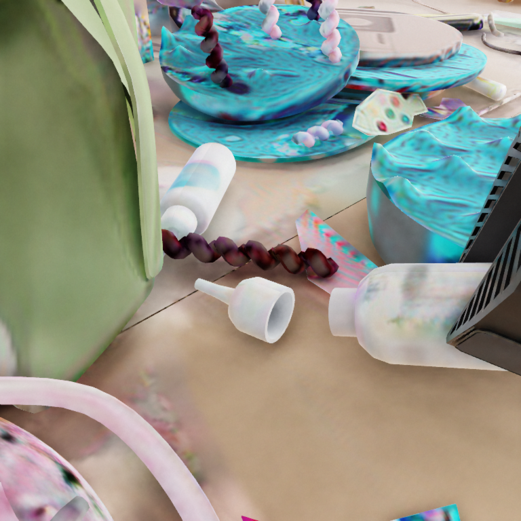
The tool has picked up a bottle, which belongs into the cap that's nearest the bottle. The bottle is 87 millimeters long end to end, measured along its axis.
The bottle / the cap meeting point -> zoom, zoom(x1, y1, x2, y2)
zoom(240, 190, 510, 460)
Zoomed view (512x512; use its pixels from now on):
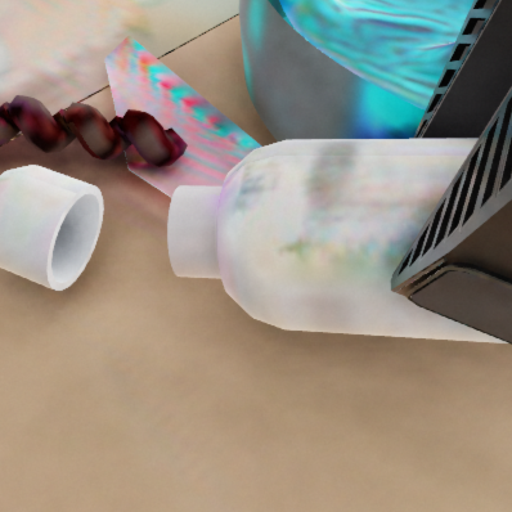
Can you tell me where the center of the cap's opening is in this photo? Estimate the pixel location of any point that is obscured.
(76, 238)
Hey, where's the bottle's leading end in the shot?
(180, 231)
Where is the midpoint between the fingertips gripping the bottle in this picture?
(485, 247)
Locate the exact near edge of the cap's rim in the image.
(57, 232)
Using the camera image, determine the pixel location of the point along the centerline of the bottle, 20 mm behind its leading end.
(299, 234)
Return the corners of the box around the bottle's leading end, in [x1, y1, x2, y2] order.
[167, 186, 192, 276]
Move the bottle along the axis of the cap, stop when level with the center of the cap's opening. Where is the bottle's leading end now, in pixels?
(91, 198)
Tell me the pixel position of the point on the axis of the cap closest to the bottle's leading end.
(164, 272)
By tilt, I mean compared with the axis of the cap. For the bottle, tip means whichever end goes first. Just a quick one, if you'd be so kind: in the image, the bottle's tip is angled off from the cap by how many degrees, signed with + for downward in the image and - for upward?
+18.0°
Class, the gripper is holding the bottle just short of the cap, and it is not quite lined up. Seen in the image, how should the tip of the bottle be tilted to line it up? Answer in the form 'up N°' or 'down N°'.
up 18.0°
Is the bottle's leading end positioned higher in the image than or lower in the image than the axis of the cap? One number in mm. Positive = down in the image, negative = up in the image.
-8
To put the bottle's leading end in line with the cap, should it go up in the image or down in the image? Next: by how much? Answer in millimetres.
8 mm down
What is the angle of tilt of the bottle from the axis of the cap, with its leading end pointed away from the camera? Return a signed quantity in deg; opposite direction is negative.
-0.7
